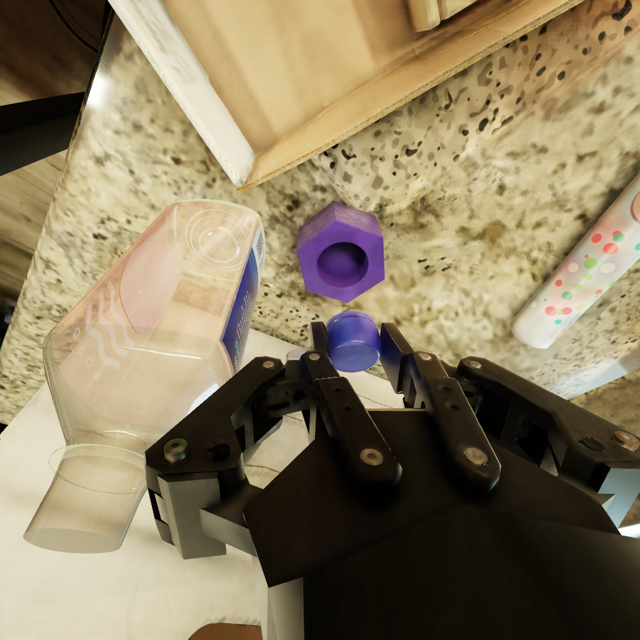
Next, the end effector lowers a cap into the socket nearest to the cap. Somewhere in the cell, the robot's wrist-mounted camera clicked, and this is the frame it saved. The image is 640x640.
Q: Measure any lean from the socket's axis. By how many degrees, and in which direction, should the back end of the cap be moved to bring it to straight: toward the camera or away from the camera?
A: 7°, toward the camera
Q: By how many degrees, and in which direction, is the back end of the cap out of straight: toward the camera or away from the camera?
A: 7°, away from the camera
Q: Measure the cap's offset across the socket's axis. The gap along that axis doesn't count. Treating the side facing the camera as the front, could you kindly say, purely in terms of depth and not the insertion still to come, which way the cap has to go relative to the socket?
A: Toward the front
